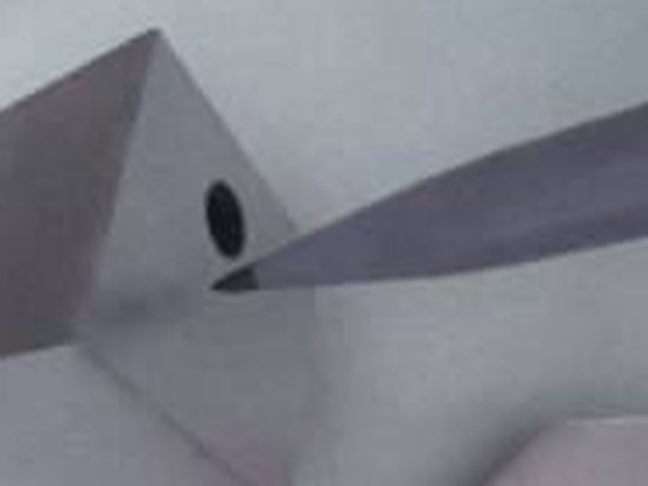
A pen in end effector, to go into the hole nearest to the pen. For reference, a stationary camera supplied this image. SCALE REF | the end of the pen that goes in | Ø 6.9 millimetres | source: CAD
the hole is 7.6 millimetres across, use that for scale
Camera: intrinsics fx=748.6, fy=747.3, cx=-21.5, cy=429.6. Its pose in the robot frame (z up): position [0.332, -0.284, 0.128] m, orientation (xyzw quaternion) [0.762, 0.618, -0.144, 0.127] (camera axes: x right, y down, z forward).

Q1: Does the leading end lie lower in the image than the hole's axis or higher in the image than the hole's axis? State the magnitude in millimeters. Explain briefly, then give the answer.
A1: Leading end at (213, 287), hole at (226, 220)
Gap along the axis ≈ 1.2 mm
Pushed straight in, it lands at (202, 290)
Its miss has a component of 60.9 px toward the bottom of the picture
Scale that way ≈ 10.35 px/mm
Offset = 60.9 / 10.35 = 5.9 mm
Answer: Lower, 5.9 mm
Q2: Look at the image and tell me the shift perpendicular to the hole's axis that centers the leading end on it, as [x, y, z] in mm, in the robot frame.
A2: [-7.2, 3.3, -5.7]
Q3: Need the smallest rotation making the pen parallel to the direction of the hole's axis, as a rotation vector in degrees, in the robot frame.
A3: [-5, 1, 0]
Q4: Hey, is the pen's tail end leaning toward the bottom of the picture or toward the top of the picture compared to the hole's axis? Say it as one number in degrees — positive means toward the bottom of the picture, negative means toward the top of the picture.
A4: -2
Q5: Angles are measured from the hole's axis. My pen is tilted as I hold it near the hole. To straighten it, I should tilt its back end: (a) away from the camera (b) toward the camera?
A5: a
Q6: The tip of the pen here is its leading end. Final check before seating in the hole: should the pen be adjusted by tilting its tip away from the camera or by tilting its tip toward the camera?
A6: It should be adjusted by tilting its tip 5° toward the camera.
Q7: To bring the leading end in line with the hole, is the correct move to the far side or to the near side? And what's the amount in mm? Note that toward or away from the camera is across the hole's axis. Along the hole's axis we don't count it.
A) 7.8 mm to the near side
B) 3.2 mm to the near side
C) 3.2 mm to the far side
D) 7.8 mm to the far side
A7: D
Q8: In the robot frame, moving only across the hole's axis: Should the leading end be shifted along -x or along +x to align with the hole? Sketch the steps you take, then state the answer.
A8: Move toward the bottom of the picture ≈ -5.9 mm, along [0.98, -0.01, -0.21]
Move to the far side ≈ 7.8 mm, along [-0.19, 0.41, -0.89]
x: -5.9 × 0.98 + 7.8 × -0.19 = -7.3 mm
Answer: -x
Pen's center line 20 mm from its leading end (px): (452, 224)
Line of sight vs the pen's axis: 58°
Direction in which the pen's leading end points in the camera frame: [-0.62, 0.08, 0.78]
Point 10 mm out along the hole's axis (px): (328, 189)
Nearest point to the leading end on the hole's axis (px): (236, 217)
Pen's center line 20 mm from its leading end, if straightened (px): (460, 229)
